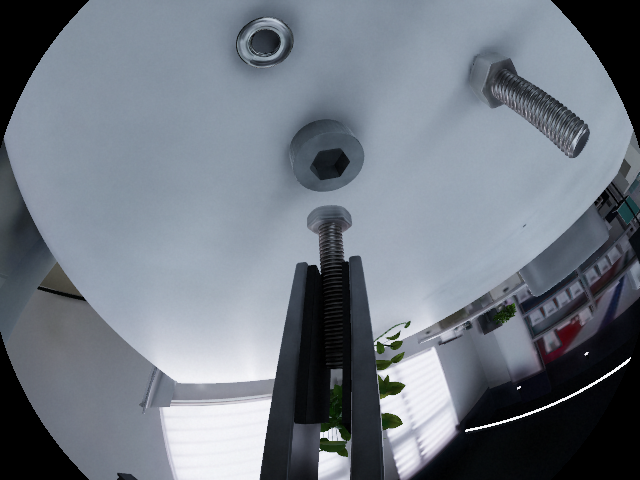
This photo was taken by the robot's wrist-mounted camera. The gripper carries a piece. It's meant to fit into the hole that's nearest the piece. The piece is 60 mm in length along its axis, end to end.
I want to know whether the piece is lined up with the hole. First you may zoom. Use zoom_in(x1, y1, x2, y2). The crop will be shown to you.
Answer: zoom_in(160, 60, 500, 400)
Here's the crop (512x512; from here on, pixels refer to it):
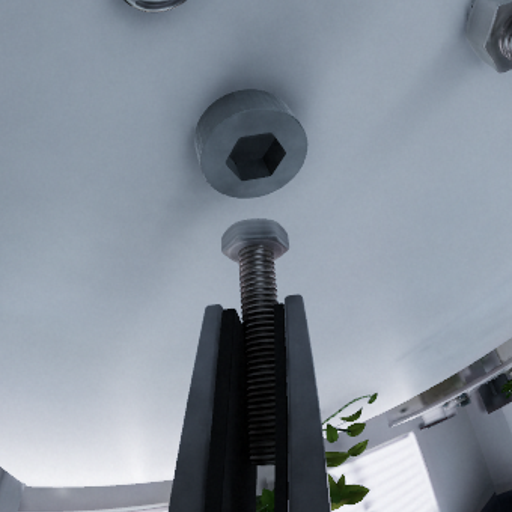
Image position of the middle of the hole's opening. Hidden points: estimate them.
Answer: (256, 157)
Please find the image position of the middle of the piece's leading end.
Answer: (254, 233)
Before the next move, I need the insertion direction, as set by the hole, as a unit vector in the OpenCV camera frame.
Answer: [-0.23, -0.79, 0.56]
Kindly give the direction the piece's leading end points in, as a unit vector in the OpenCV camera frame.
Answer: [-0.05, -0.92, 0.39]
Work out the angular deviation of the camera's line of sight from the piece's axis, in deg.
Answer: 60.7°
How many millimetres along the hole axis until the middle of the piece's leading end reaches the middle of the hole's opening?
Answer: 22.4 mm
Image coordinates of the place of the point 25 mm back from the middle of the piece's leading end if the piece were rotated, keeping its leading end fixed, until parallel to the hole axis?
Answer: (281, 310)
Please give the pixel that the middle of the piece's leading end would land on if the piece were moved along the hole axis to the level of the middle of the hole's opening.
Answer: (236, 182)
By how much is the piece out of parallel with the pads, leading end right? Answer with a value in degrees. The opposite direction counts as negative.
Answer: 0.0
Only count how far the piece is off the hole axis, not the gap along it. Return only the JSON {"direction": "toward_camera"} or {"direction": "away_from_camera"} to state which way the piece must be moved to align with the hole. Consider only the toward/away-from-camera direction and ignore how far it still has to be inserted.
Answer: {"direction": "toward_camera"}
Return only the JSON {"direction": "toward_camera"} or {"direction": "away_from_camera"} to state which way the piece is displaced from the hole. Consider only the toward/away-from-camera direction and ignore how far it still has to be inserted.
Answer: {"direction": "away_from_camera"}
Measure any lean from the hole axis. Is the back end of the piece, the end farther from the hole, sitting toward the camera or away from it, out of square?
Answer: Away from it
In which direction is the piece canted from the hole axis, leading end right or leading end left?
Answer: Right
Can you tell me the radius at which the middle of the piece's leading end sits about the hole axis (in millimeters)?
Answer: 10.9 mm
